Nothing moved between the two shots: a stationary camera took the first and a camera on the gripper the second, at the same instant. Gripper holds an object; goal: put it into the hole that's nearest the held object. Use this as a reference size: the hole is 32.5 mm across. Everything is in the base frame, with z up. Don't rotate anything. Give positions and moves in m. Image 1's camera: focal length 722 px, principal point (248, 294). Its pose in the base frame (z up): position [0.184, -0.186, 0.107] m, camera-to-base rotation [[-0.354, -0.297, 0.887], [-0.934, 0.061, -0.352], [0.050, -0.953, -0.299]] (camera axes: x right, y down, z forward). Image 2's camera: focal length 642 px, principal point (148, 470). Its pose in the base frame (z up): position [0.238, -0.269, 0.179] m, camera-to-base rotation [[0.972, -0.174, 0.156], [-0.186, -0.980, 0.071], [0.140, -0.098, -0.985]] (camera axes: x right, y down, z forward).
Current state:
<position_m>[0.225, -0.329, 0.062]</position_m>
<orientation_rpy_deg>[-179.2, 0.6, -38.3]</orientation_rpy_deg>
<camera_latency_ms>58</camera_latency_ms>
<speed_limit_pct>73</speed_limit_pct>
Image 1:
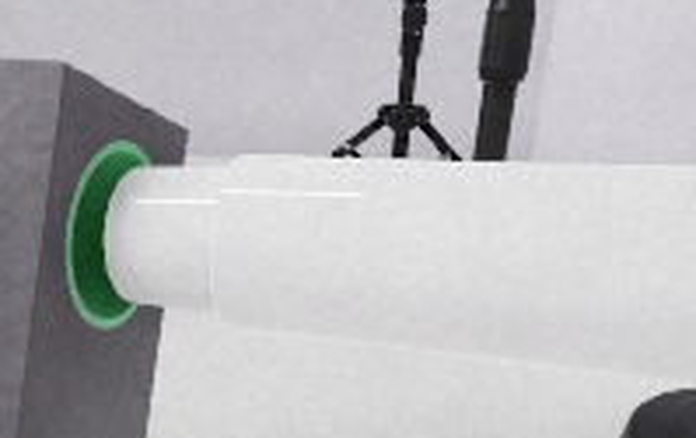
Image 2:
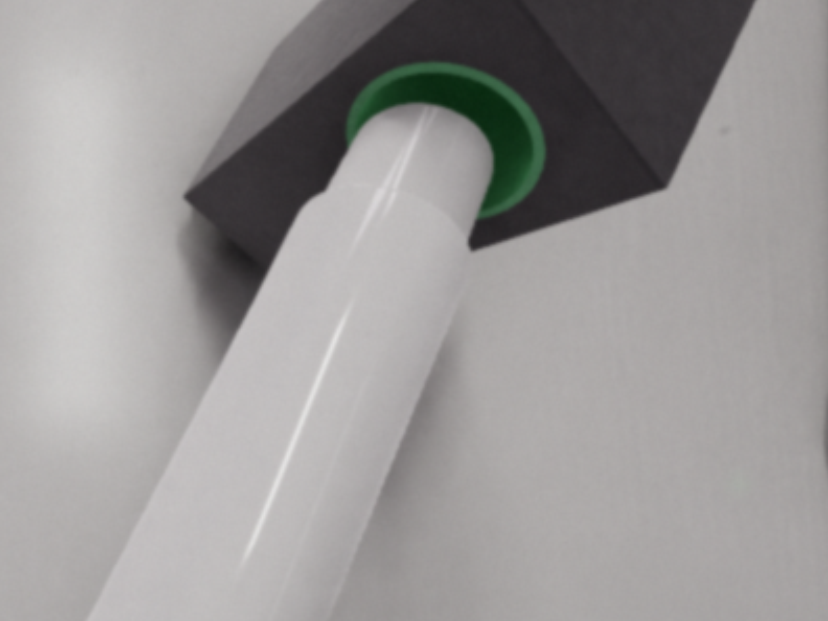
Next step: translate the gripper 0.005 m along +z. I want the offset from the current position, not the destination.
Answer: [0.000, 0.000, 0.005]

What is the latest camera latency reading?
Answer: 58 ms
